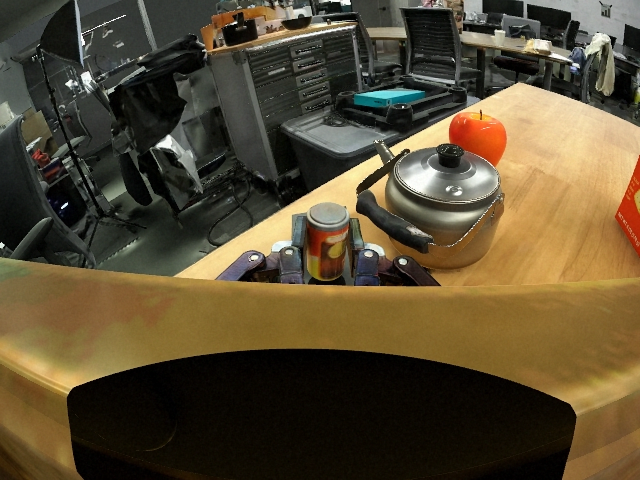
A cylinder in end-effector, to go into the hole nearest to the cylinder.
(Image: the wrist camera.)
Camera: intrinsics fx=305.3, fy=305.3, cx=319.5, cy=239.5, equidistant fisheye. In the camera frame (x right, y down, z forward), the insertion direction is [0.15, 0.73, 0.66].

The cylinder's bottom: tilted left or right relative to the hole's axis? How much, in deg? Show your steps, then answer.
Bottom at (325, 268)
50 mm back along its center line: (328, 212)
If it were straight, that would be at (314, 214)
The difference has a component of 13.8 px right
At about 1.6 px/mm, that's 13.8 / 1.6 = 8.6 mm
Its rear end leans asin(8.6 / 50) = 10° that way, so its bottom points left
Answer: Left, 10 degrees
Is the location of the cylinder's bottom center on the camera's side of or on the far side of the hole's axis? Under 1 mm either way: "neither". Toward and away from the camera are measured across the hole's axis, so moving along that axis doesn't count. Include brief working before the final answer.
Bottom at (325, 268), hole at (326, 285)
Gap along the axis ≈ 3.7 mm
Pushed straight in, it lands at (326, 271)
Its miss has a component of 13.3 px away from the camera
Scale that way ≈ 1.03 px/mm
Offset = 13.3 / 1.03 = 12.9 mm
Answer: Far side
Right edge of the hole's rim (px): (345, 281)
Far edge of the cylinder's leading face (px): (323, 255)
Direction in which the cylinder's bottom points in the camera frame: [-0.02, 0.75, 0.66]
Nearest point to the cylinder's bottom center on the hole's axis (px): (325, 281)
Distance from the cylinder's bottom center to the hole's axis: 13.1 mm
